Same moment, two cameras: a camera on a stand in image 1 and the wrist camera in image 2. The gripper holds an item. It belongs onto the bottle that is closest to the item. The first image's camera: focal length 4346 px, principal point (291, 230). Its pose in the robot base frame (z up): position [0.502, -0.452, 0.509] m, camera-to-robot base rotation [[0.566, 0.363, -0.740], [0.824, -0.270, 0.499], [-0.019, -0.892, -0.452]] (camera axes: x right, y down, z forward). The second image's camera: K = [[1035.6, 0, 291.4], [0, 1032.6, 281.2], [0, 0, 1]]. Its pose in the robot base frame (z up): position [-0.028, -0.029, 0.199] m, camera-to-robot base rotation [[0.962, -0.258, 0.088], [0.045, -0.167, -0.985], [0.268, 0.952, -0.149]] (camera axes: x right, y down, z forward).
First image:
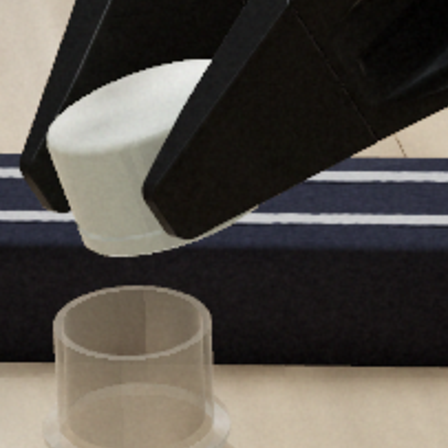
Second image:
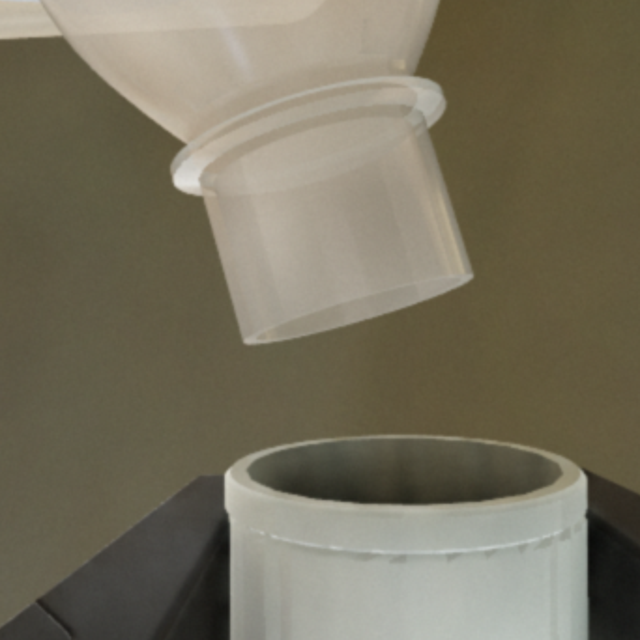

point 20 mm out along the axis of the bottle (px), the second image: (413, 499)
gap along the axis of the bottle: 16.0 mm
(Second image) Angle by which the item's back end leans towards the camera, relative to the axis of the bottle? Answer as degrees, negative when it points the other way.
-10
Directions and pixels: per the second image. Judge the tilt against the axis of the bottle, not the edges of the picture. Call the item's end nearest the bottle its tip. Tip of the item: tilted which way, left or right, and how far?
15° to the right
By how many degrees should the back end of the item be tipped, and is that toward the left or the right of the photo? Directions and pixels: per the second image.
15°, toward the right.
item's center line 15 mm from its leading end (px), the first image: (150, 124)
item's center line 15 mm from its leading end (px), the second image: (404, 628)
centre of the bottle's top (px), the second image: (358, 311)
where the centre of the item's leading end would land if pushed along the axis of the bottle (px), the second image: (353, 299)
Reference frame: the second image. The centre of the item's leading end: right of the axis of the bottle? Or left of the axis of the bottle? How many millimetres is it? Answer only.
left, 0.2 mm
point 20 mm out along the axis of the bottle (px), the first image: (127, 208)
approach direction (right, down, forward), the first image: [0.02, 0.89, 0.45]
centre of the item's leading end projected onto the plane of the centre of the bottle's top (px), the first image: (184, 298)
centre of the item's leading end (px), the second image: (402, 466)
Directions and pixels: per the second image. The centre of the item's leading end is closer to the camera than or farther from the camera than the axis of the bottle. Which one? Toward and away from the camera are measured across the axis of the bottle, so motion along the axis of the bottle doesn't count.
closer
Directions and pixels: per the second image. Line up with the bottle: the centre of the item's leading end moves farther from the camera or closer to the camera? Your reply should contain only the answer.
farther
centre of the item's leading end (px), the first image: (181, 209)
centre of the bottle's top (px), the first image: (132, 322)
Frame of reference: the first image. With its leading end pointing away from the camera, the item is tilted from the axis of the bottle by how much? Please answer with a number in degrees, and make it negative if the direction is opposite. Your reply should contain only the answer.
-6
